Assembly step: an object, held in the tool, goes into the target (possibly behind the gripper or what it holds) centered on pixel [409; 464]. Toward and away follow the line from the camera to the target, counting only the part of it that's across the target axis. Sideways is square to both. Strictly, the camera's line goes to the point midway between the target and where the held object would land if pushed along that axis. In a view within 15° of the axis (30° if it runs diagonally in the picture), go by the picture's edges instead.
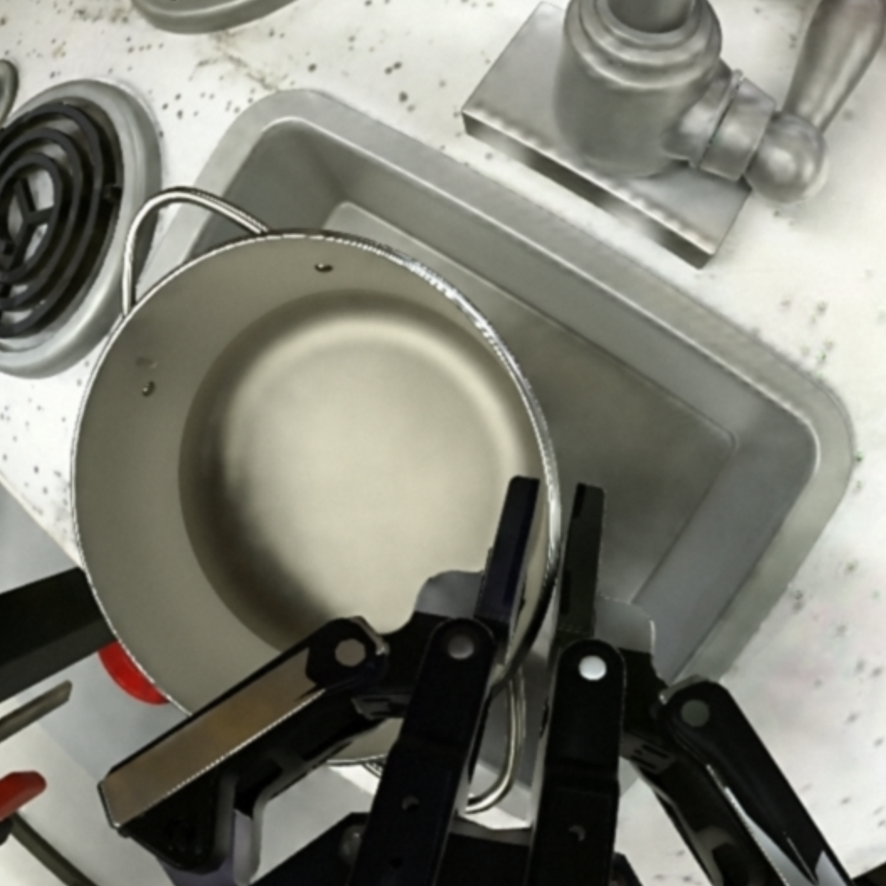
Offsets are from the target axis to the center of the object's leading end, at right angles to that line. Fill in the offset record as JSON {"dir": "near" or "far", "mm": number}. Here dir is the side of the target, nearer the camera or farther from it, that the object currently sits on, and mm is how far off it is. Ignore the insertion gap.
{"dir": "far", "mm": 16.1}
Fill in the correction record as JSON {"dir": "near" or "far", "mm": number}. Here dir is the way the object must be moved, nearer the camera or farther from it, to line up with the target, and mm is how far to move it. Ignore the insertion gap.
{"dir": "near", "mm": 16.1}
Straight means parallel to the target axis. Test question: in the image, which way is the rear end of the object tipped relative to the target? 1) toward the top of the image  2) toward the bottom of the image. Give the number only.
1
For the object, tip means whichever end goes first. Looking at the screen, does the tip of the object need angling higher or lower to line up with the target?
Higher
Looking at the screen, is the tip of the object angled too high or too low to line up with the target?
Too low
